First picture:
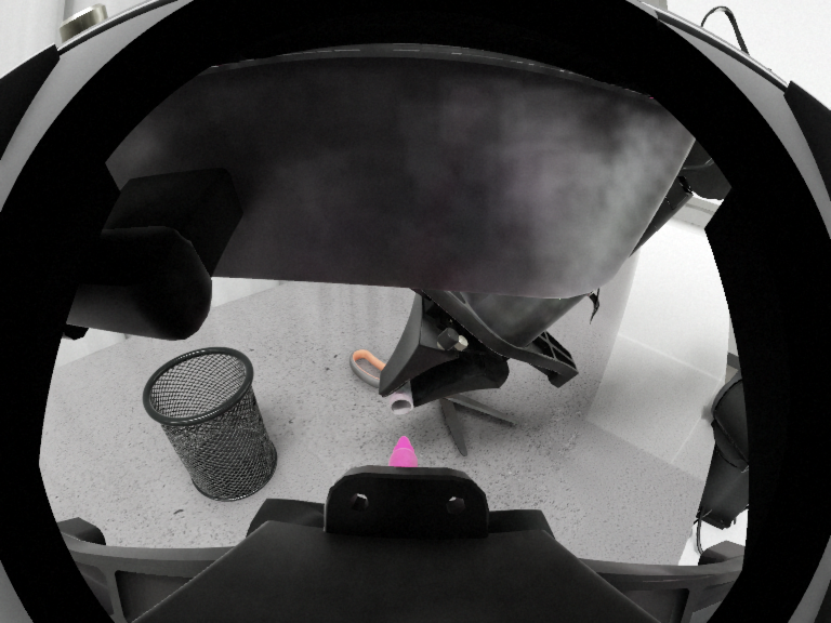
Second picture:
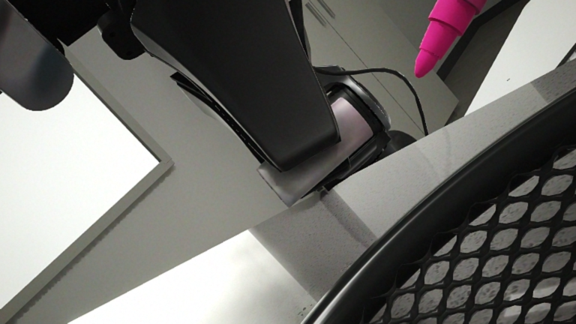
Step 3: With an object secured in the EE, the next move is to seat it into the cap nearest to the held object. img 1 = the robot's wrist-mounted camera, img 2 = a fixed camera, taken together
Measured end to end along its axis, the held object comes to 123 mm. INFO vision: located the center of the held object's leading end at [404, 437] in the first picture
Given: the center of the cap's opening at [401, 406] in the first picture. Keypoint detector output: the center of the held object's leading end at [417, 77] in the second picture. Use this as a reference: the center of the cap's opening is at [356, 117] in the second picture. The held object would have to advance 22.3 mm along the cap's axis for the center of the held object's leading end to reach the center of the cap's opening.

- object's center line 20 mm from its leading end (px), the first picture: [403, 455]
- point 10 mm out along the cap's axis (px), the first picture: [402, 418]
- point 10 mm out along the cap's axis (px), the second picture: [380, 95]
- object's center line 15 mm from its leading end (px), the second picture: [441, 33]
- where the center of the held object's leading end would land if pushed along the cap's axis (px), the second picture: [362, 124]
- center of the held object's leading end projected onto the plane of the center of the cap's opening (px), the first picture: [400, 410]

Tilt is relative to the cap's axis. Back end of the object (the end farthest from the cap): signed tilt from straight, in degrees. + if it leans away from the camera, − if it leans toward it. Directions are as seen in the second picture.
-10°

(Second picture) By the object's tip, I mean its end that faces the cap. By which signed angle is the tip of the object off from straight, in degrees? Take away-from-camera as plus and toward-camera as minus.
+10°

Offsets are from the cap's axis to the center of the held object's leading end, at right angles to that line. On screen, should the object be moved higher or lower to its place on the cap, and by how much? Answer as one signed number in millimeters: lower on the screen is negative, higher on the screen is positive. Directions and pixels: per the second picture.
+2.9 mm

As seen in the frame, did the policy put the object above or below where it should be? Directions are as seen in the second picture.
Below

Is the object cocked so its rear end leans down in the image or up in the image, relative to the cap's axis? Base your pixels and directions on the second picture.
up

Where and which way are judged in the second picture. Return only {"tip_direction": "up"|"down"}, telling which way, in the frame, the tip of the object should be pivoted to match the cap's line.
{"tip_direction": "up"}
